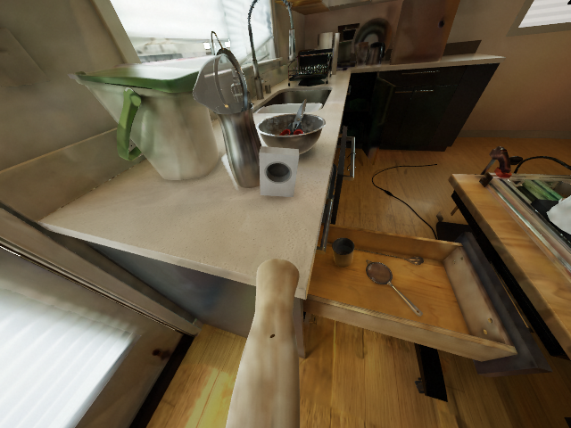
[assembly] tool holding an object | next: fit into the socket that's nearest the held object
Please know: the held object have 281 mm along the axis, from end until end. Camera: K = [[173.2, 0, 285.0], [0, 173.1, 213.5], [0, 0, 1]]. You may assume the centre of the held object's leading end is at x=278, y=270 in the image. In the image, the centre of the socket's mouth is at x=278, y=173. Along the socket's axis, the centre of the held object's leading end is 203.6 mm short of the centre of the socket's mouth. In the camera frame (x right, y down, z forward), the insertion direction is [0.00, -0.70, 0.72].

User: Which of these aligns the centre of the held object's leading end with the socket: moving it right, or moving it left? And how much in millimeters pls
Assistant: left, 6.9 mm

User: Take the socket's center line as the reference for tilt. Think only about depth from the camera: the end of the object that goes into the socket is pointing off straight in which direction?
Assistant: Away from the camera

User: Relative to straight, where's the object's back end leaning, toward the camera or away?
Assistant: It's leaning toward the camera.
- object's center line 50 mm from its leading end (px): x=274, y=315
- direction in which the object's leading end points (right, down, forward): [0.03, -0.47, 0.88]
